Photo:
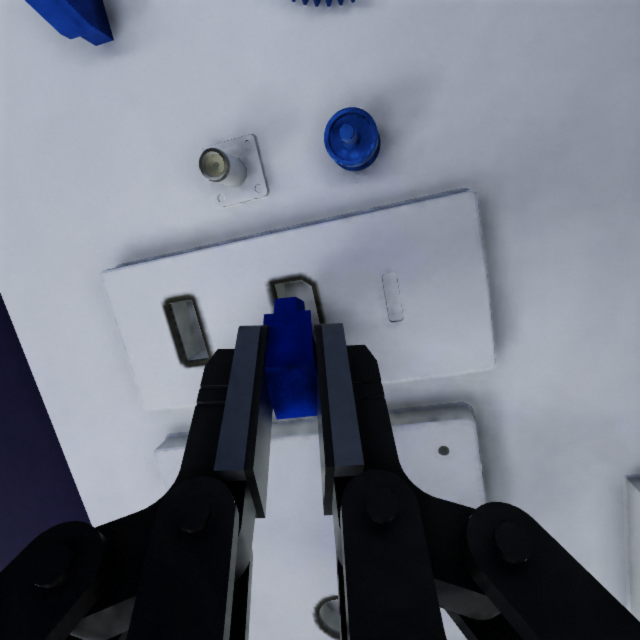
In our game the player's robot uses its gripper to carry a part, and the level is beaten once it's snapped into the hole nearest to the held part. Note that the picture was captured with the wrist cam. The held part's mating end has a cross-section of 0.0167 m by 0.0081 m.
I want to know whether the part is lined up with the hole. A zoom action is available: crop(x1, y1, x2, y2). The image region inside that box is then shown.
crop(160, 260, 350, 450)
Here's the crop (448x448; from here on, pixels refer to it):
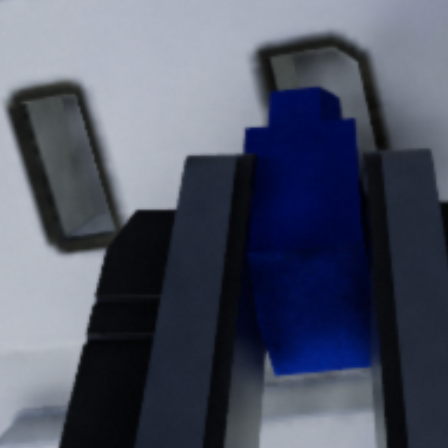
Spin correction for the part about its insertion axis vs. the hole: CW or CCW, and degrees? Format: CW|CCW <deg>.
CCW 8
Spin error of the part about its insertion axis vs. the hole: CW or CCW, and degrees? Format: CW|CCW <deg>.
CW 8
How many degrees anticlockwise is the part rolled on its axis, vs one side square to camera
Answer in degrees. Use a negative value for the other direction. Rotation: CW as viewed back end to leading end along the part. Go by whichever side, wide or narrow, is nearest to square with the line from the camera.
8
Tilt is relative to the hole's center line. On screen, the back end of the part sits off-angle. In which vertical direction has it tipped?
Down
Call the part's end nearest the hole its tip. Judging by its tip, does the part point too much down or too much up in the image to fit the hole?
up
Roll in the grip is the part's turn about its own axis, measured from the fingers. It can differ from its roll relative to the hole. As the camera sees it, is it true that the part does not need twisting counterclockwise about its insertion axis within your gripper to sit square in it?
Yes
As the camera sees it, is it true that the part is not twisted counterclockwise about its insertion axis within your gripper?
No
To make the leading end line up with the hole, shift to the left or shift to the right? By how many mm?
0 mm
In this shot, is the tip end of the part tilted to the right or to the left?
It's tilted to the left.
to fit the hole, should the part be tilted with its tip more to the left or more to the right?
right
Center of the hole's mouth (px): [326, 126]
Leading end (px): [313, 139]
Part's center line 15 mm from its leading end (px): [315, 233]
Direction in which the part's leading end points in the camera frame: [-0.06, -0.68, 0.73]
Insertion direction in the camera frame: [0.17, -0.25, 0.95]
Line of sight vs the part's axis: 43°
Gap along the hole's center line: 7 mm
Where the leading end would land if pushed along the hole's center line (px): [326, 126]
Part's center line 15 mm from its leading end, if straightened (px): [280, 175]
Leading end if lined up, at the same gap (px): [314, 139]
